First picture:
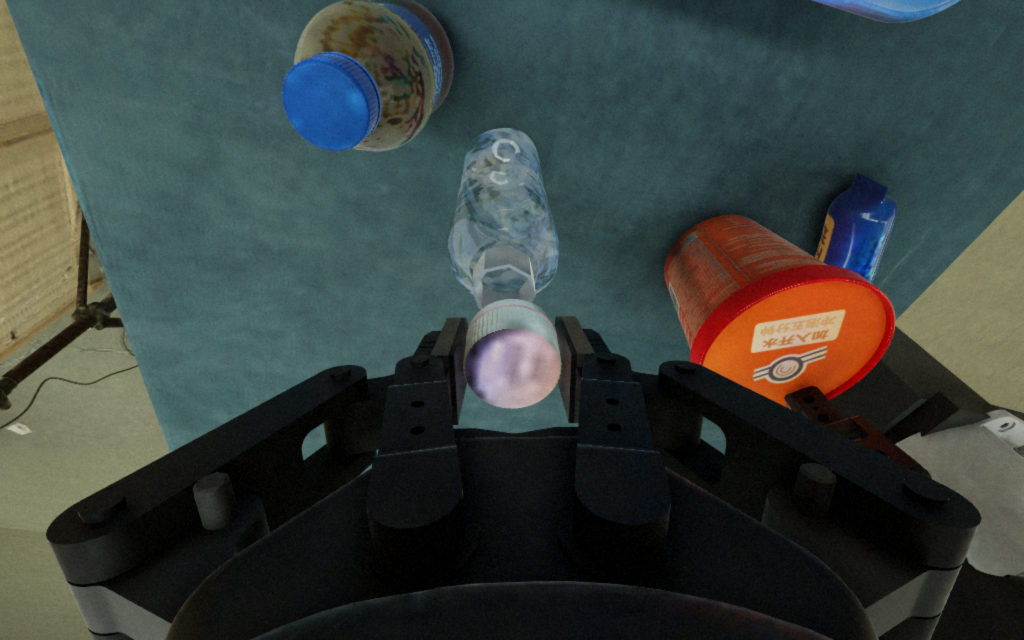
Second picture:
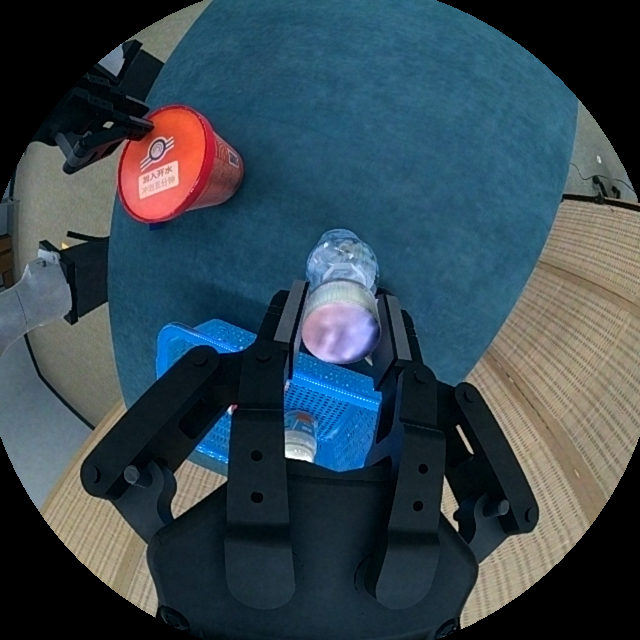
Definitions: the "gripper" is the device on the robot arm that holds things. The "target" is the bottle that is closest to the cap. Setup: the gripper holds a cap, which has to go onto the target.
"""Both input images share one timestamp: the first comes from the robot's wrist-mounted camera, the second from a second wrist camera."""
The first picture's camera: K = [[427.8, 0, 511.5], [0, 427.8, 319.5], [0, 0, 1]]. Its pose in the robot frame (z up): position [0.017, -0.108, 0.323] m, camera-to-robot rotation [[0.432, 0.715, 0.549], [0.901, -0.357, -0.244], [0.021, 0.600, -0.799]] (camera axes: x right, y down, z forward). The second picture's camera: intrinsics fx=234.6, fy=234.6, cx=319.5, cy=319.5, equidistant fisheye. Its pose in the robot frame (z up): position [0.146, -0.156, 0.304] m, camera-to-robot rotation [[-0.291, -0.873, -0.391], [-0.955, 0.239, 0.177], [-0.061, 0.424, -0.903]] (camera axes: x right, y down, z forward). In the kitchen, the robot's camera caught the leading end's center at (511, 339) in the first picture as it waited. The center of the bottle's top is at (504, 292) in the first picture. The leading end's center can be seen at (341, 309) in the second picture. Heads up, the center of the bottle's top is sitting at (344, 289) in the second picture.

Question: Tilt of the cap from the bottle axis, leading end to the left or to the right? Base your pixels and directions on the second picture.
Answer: Right
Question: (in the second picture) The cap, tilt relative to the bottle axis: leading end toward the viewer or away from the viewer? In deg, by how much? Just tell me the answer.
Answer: 9.4° toward
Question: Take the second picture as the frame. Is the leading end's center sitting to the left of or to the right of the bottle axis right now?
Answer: Left
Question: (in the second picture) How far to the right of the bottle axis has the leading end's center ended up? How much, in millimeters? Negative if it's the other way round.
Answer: -2.4
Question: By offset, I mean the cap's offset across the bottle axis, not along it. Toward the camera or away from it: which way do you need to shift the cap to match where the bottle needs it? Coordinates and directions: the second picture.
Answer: Away
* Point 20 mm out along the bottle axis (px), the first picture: (504, 321)
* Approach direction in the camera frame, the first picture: [-0.02, -0.60, 0.80]
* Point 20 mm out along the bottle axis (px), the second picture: (345, 302)
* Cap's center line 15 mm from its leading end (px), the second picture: (341, 329)
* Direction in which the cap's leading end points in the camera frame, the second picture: [0.07, -0.57, 0.82]
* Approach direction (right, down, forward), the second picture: [0.06, -0.42, 0.90]
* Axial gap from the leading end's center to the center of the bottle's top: 30.8 mm
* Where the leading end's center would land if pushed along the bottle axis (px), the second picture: (340, 288)
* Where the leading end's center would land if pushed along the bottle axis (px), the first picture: (510, 292)
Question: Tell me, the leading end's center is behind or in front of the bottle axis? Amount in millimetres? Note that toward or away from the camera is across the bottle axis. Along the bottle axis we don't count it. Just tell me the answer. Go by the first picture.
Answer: 0.1 mm behind
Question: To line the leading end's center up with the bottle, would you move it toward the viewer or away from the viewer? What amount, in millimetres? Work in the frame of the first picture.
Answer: 0.1 mm toward
